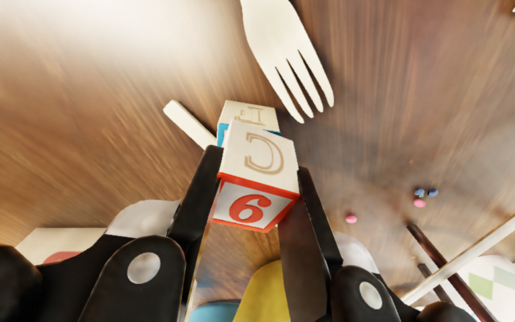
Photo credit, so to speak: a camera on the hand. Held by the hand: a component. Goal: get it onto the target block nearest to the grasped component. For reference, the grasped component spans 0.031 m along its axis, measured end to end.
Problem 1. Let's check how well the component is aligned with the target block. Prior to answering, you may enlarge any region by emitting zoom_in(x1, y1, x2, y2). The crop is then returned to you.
zoom_in(200, 80, 360, 240)
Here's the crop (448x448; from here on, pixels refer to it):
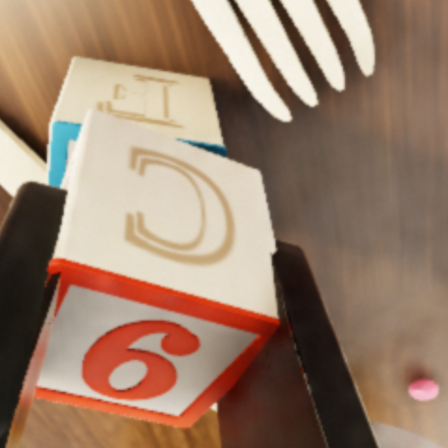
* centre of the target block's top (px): [127, 206]
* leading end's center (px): [144, 205]
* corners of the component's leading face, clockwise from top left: [89, 104], [262, 169], [185, 280], [42, 236]
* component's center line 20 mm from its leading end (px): [135, 297]
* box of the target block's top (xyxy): [41, 120, 228, 276]
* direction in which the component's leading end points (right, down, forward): [0.04, -0.69, 0.73]
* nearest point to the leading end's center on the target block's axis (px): [127, 214]
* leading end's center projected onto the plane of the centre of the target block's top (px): [144, 197]
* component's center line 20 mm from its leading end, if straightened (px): [141, 286]
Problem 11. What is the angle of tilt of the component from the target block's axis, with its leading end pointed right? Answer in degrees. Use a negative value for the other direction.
2
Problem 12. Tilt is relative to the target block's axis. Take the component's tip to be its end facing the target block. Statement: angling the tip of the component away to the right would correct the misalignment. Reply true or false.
false
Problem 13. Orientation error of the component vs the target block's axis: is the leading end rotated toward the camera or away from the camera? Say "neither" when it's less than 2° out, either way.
toward
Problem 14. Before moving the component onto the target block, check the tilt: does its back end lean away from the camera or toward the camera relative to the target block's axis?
away
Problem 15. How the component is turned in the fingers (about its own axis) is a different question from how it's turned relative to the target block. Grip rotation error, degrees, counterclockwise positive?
-6°
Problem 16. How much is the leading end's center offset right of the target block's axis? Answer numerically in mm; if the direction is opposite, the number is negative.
3
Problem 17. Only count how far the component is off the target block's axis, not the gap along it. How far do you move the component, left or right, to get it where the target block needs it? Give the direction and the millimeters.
3 mm left
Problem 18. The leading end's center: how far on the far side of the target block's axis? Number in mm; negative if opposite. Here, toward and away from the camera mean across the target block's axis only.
-2
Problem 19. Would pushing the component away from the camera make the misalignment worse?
No
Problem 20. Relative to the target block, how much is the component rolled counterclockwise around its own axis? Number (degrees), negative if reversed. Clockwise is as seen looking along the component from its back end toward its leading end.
-13
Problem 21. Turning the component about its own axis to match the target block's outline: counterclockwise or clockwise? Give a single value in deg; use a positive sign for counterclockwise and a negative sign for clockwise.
13
